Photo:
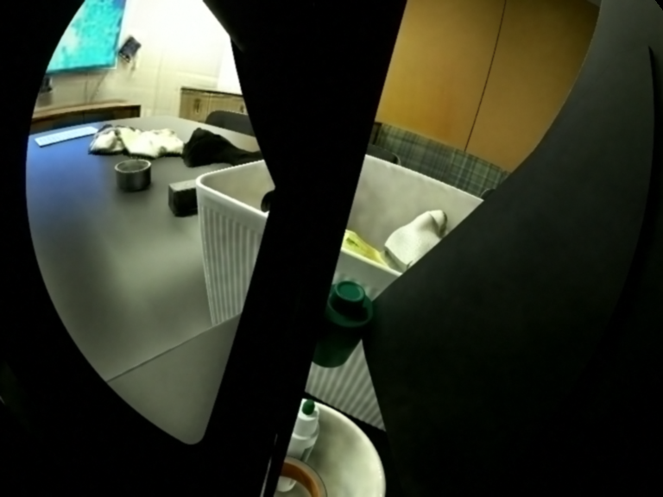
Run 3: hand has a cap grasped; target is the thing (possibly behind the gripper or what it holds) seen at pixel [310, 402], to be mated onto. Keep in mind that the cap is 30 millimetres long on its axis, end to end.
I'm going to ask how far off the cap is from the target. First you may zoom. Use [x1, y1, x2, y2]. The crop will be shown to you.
[250, 260, 420, 430]
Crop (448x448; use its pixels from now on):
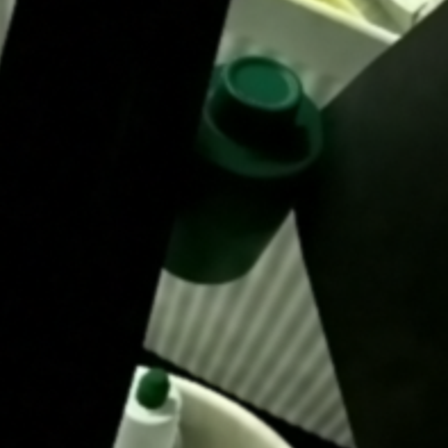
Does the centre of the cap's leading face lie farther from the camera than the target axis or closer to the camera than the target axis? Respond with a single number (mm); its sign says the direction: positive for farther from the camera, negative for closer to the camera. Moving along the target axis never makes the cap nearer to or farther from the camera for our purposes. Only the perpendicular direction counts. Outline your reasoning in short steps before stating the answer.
Lower end at (201, 235), target at (158, 375)
Gap along the axis ≈ 30.1 mm
Pushed straight on, it lands at (161, 344)
Its miss has a component of 30.3 px farther from the camera
Scale that way ≈ 5.02 px/mm
Offset = 30.3 / 5.02 = 6.0 mm
Answer: 6.0
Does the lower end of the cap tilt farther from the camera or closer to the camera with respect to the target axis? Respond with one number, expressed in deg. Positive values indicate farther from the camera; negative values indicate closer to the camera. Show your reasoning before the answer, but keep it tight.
If it were straight, the cap would be seen about 41° from end-on
It's seen about 38° from end-on
Its rear end leans 41 - 38 = 3° closer to the camera, so its lower end points farther from the camera
Answer: 3
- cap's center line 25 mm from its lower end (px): (249, 109)
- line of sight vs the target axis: 30°
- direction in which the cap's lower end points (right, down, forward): [-0.23, 0.82, 0.53]
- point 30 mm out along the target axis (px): (199, 271)
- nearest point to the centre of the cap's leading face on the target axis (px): (199, 270)
